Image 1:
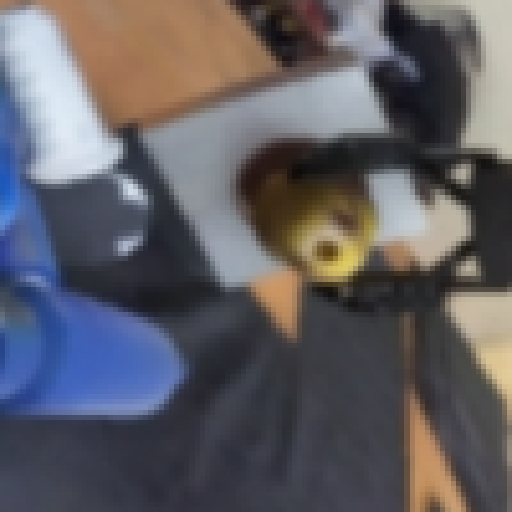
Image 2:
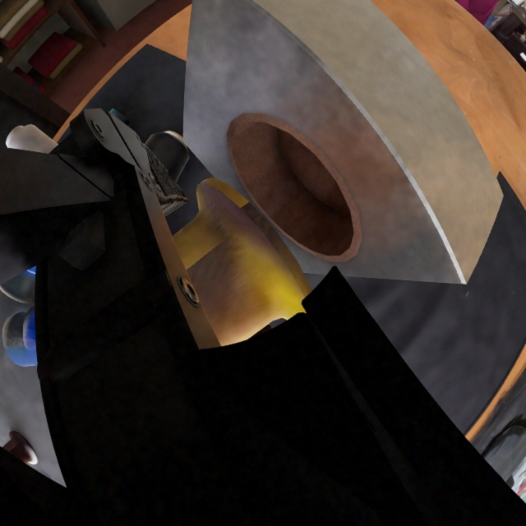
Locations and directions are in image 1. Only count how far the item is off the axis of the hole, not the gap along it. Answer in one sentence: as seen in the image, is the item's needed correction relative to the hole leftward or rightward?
Its needed correction is leftward.
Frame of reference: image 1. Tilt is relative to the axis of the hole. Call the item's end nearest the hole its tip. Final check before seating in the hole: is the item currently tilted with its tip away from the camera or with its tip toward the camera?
It is tilted with its tip 4.6° away from the camera.
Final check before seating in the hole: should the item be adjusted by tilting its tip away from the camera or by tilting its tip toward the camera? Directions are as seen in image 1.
It should be adjusted by tilting its tip 4.6° toward the camera.
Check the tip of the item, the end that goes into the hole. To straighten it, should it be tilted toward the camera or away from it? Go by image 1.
Toward the camera
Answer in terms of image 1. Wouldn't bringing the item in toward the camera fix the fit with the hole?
Yes
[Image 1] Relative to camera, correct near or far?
Near
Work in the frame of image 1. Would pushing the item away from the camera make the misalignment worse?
Yes
